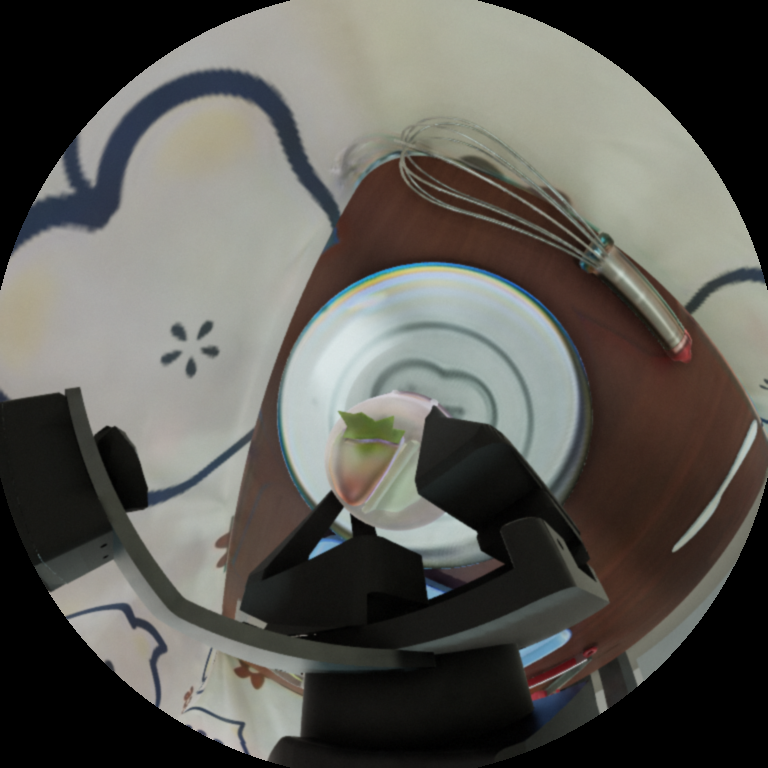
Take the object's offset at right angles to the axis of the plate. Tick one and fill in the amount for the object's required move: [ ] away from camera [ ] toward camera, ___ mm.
Toward camera, 6.3 mm
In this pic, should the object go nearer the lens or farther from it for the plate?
Nearer
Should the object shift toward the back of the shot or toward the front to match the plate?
Toward the front
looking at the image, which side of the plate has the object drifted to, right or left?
left
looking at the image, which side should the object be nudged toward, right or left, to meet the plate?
right
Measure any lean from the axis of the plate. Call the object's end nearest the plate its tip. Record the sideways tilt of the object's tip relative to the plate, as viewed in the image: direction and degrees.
Right, 3°
